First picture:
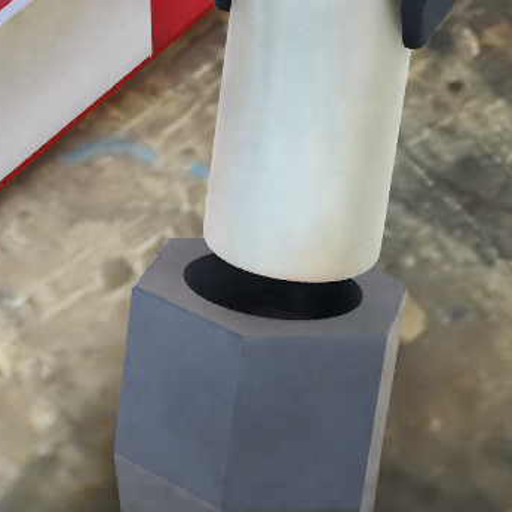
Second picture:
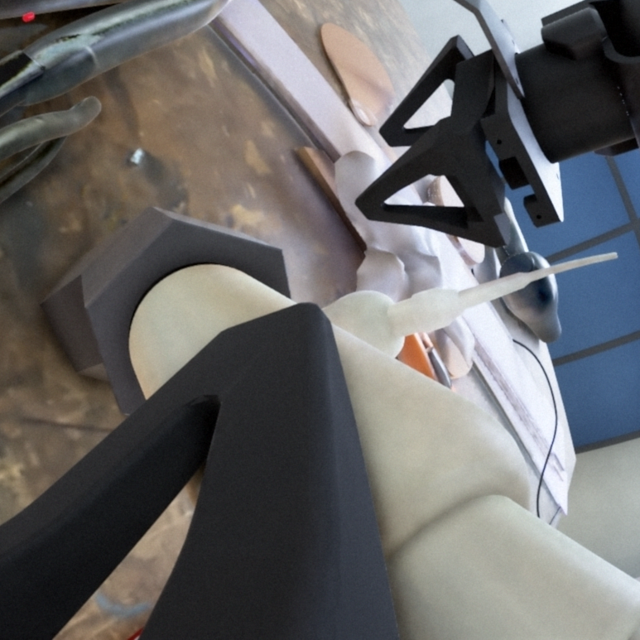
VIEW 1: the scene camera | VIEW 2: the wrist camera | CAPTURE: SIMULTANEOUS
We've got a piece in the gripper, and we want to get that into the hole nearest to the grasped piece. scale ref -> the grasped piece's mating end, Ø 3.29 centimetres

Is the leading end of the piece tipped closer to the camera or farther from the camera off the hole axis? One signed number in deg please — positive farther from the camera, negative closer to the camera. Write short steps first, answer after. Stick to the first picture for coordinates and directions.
Leading end at (289, 250)
30 mm back along its center line: (311, 97)
If it were straight, that would be at (311, 96)
The difference has a component of 0.9 px closer to the camera
At about 1.58 px/mm, that's 0.9 / 1.58 = 0.6 mm
Its tail end leans asin(0.6 / 30) = 1° that way, so its leading end points farther from the camera
Final answer: 1

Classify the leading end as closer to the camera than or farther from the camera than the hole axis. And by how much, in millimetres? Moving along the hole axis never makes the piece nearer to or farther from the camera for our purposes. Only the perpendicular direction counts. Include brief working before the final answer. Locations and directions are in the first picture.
The first picture: leading end at (289, 250), hole at (273, 284)
The second picture: leading end at (203, 337), hole at (201, 333)
Let g be the gap along the axis, d the offset away from the first picture's camera, and s the offset to the right in the first picture
s ≈ 2.2 mm
In the first picture it looks 6.6 mm out along the axis: 0.93 g + 0.37 d = 6.6
In the second picture it looks -0.2 mm across the axis (right is positive): -0.96 d - 0.27 s = -0.2
Solving: g = 7.3 mm, d = -0.4 mm
Final answer: closer, 0.4 mm

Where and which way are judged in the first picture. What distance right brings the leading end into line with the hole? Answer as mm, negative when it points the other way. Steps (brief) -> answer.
Leading end at (289, 250), hole at (273, 284)
Gap along the axis ≈ 7.2 mm
Pushed straight in, it lands at (284, 286)
Its miss has a component of 12.0 px right
Scale that way ≈ 5.36 px/mm
Offset = 12.0 / 5.36 = 2.2 mm
Final answer: -2.2

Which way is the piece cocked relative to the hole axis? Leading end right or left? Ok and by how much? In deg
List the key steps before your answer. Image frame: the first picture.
Leading end at (289, 250)
30 mm back along its center line: (311, 97)
If it were straight, that would be at (311, 96)
The difference has a component of 0.1 px right
At about 5.55 px/mm, that's 0.1 / 5.55 = 0.0 mm
Its tail end leans asin(0.0 / 30) = 0° that way
Final answer: 0°

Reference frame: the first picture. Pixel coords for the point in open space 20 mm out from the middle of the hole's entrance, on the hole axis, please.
(286, 183)

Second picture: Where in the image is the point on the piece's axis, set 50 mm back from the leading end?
(310, 455)

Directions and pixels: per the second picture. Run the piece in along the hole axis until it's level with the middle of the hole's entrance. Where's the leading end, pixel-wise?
(195, 327)

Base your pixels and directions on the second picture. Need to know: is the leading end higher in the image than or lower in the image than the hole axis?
higher
